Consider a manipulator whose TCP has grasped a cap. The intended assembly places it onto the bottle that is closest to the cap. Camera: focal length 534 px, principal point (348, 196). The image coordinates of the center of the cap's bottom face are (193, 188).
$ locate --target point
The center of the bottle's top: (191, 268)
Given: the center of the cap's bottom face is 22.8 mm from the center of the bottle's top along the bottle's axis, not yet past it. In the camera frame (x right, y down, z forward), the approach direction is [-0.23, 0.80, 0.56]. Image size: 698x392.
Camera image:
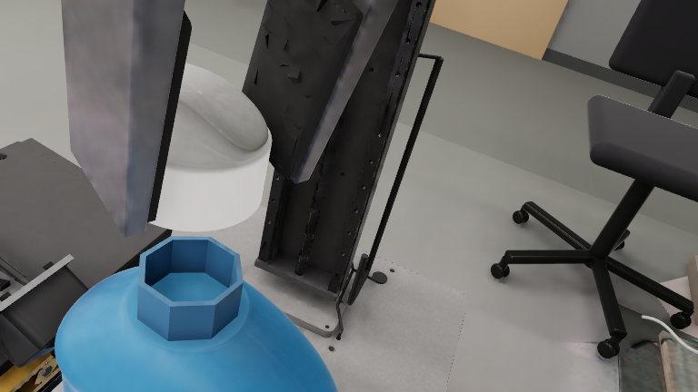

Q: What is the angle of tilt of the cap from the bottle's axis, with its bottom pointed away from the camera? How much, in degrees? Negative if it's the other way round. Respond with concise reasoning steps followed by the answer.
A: If it were straight, the cap would be seen about 54° from end-on
It's seen about 55° from end-on
Its upper end leans 55 - 54 = 1° away from the camera, so its bottom points toward the camera
=> -1

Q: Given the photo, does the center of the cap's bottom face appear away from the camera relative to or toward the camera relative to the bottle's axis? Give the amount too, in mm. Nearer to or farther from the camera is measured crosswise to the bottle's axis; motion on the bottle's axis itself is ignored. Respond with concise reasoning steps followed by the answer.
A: Bottom at (193, 188), bottle at (191, 268)
Gap along the axis ≈ 22.8 mm
Pushed straight on, it lands at (187, 260)
Its miss has a component of 7.7 px away from the camera
Scale that way ≈ 2.76 px/mm
Offset = 7.7 / 2.76 = 2.8 mm
=> Away, 2.8 mm

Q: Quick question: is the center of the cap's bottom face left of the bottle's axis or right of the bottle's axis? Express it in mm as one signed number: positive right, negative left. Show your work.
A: Bottom at (193, 188), bottle at (191, 268)
Gap along the axis ≈ 22.8 mm
Pushed straight on, it lands at (187, 260)
Its miss has a component of 4.9 px left
Scale that way ≈ 4.11 px/mm
Offset = 4.9 / 4.11 = 1.2 mm
=> -1.2

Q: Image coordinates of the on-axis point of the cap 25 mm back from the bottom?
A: (199, 89)

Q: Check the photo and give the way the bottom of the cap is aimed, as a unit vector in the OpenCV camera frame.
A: [-0.21, 0.81, 0.55]

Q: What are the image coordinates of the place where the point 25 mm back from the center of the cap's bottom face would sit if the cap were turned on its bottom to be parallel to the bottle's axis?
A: (201, 90)

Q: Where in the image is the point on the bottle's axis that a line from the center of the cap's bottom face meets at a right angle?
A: (198, 196)
